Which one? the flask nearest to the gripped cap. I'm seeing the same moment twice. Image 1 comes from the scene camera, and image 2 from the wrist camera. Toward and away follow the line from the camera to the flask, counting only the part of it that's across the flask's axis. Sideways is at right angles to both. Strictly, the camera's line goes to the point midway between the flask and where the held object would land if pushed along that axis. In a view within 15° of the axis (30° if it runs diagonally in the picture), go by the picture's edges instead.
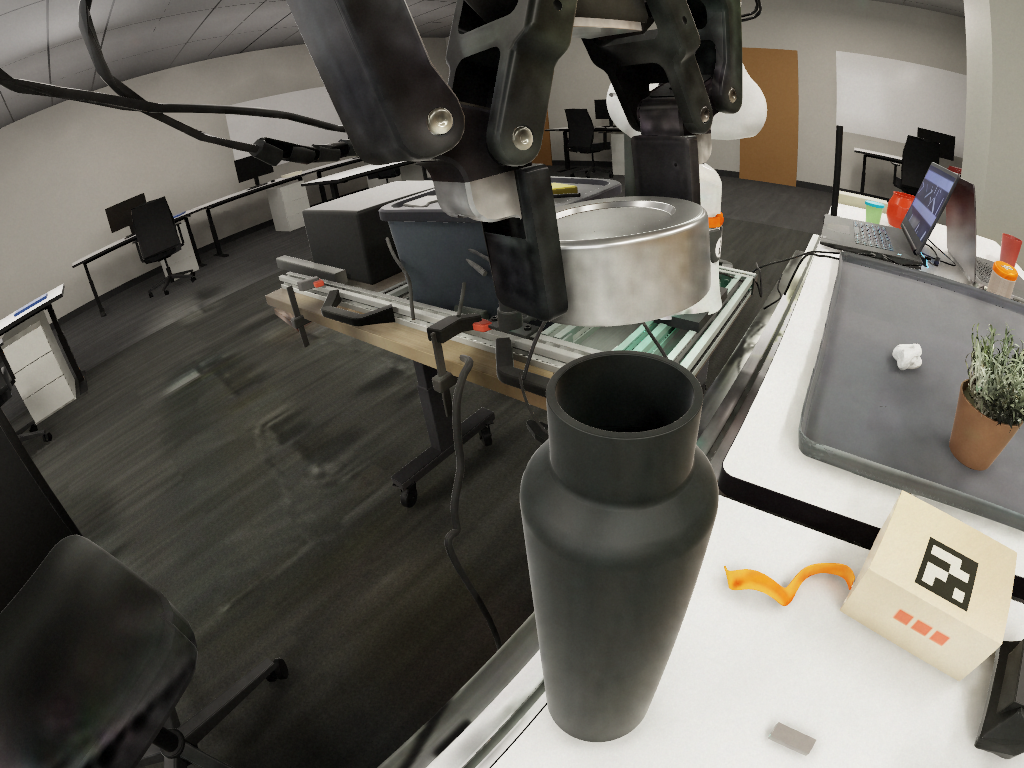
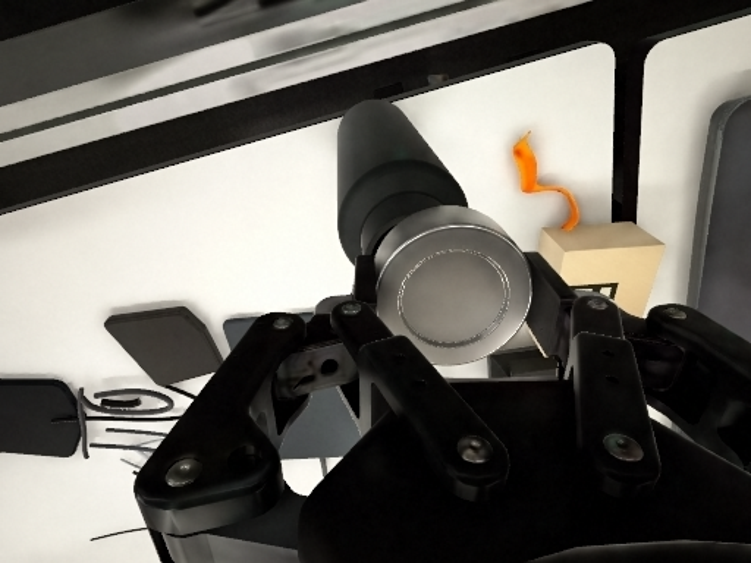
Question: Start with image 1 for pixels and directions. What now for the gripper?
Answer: Tilt the gripped cap's back end 5° right, pivoting on its leading end. Move the gripped cap 3.1 mm right and 10.6 mm closer to the camera. Then push it straight on.

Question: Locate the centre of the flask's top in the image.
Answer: [624, 388]

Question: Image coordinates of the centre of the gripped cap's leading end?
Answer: [615, 286]

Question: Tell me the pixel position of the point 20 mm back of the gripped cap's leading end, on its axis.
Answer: [607, 220]

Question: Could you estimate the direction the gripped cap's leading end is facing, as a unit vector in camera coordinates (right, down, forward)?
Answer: [0.19, 0.85, 0.50]

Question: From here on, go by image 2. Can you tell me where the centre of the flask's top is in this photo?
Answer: [416, 262]

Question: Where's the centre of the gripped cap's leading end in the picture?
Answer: [443, 275]

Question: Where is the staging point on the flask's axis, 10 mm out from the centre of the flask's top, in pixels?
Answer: [419, 273]

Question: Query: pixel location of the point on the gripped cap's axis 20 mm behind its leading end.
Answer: [452, 298]

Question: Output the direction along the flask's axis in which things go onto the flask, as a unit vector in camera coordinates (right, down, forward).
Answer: [-0.08, -0.50, 0.86]

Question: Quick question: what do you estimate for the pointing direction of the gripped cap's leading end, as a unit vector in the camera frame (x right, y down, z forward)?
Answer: [-0.02, -0.43, 0.90]

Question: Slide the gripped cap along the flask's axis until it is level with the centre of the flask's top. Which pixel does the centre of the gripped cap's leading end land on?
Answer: [430, 243]

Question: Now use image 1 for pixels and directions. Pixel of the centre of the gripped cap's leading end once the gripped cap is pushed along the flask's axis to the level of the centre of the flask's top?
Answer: [615, 370]
